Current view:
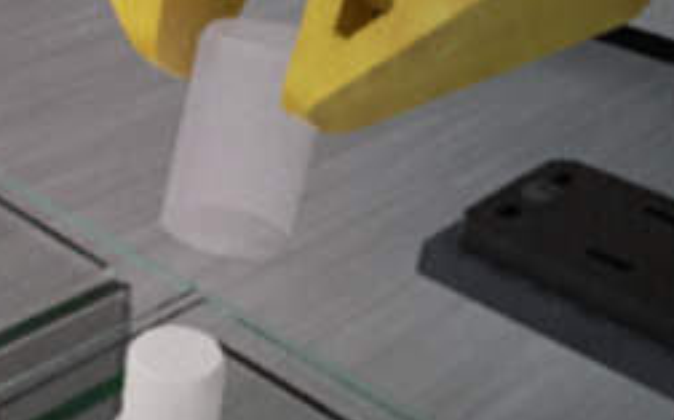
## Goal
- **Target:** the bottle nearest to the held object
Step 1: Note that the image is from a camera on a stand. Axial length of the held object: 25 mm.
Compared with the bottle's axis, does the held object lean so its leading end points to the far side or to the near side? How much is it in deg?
near side, 8.6°
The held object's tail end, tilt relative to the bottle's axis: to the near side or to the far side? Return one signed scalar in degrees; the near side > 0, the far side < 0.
-8.6
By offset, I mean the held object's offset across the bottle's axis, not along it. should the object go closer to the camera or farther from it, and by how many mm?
closer to the camera, 6.8 mm
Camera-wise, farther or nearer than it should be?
Farther
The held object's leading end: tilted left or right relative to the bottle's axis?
left
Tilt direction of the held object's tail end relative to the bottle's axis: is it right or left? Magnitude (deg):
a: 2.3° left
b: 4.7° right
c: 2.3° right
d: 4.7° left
b
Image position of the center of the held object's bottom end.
(224, 229)
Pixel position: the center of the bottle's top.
(177, 351)
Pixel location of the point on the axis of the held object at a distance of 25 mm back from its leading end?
(269, 34)
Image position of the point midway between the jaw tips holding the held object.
(237, 92)
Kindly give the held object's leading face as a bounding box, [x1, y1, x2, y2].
[160, 203, 288, 258]
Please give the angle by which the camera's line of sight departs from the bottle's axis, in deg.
53.4°
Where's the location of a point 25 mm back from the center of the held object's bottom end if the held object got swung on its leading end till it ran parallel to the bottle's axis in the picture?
(251, 42)
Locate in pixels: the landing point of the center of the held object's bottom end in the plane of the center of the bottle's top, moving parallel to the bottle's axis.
(211, 325)
